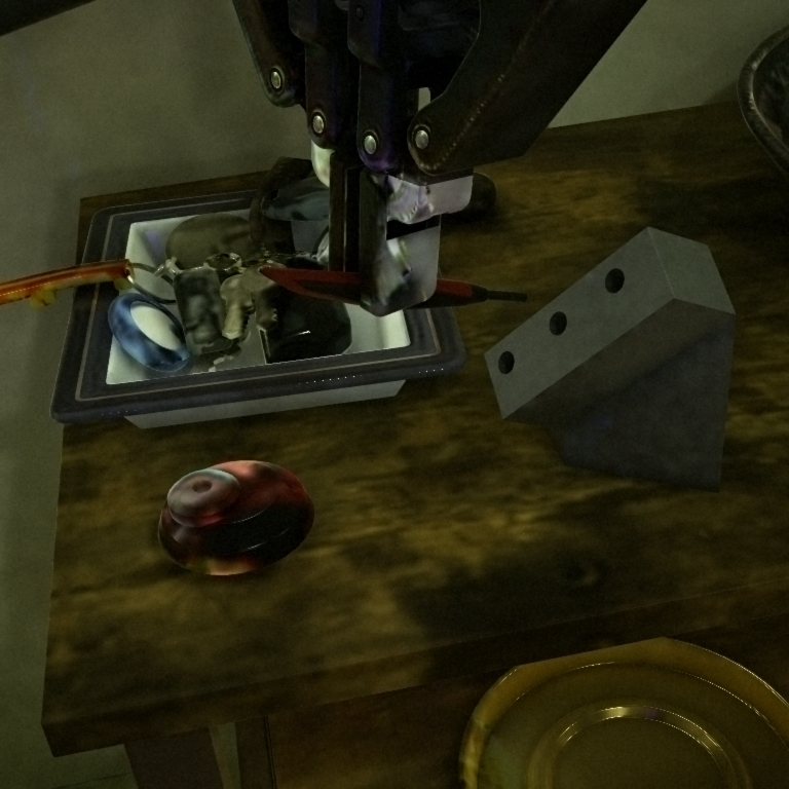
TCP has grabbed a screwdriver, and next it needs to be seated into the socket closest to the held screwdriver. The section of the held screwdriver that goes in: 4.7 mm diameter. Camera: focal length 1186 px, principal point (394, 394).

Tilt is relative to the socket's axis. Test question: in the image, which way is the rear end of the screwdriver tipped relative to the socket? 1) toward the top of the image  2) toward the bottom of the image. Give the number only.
2
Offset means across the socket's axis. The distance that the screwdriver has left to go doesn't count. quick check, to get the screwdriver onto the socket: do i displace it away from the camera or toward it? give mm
away from the camera, 4 mm
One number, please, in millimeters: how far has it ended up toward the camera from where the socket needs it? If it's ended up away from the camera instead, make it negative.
+4 mm
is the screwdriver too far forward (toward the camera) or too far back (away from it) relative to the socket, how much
too far forward, 4 mm
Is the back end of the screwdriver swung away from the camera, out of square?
No
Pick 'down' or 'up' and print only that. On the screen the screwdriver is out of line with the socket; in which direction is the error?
up
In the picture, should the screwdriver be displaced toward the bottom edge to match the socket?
Yes
